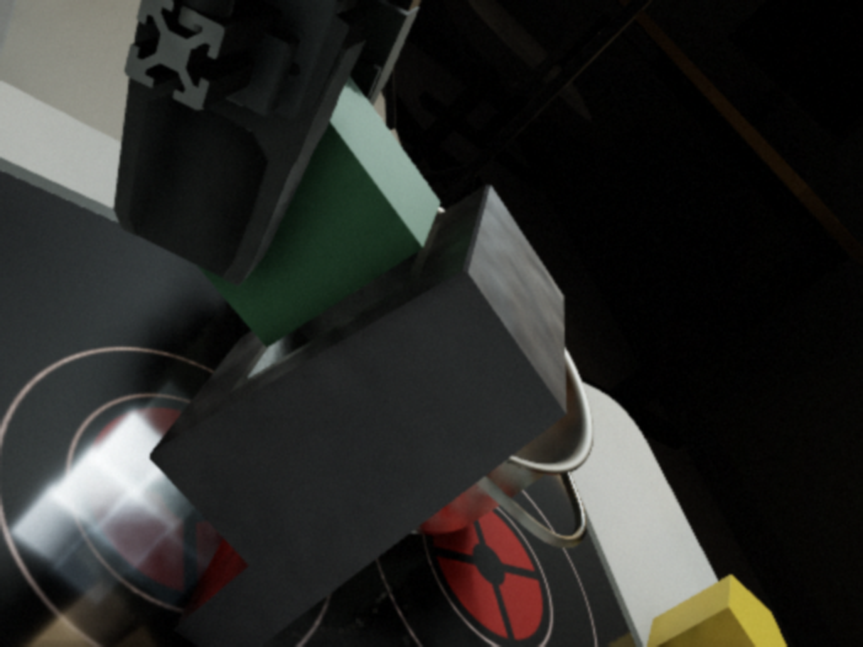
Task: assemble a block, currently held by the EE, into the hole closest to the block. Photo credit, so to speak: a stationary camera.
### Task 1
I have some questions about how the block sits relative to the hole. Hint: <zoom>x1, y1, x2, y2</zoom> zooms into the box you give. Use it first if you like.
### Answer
<zoom>100, 10, 550, 460</zoom>
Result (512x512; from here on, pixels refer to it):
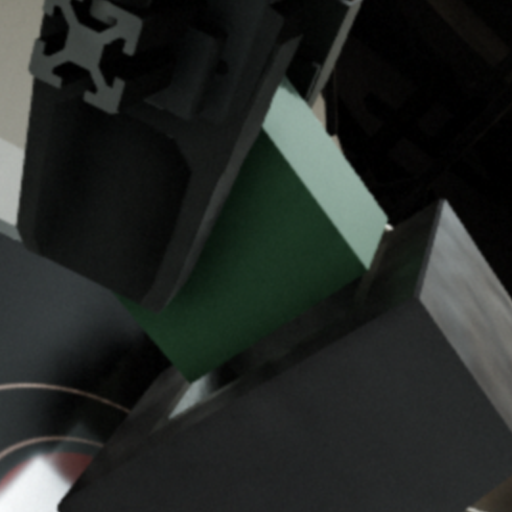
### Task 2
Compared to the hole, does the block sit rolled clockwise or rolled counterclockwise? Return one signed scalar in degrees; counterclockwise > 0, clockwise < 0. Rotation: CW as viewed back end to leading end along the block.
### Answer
1
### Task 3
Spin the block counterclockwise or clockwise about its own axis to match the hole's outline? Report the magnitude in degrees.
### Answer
clockwise, 1 degree
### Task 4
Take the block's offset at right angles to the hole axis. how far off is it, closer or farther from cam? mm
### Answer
closer, 2.5 mm
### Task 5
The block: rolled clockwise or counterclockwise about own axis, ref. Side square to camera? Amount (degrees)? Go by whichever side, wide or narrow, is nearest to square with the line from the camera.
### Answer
clockwise, 23 degrees
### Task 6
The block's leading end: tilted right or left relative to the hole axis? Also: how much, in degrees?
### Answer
right, 1 degree
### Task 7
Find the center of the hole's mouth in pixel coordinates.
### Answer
(273, 333)
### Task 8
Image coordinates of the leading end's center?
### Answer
(293, 299)
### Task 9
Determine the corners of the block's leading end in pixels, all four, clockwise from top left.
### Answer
(233, 321), (389, 219), (368, 271), (190, 385)
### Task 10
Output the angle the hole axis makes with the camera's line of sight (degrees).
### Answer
78 degrees
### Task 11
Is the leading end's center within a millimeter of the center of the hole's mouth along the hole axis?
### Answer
no
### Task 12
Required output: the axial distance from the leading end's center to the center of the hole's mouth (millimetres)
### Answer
3.2 mm
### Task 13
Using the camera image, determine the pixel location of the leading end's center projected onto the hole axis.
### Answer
(262, 319)
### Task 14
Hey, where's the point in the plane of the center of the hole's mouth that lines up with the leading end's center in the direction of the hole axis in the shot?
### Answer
(304, 314)
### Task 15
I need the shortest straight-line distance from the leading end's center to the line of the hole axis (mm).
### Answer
6.7 mm
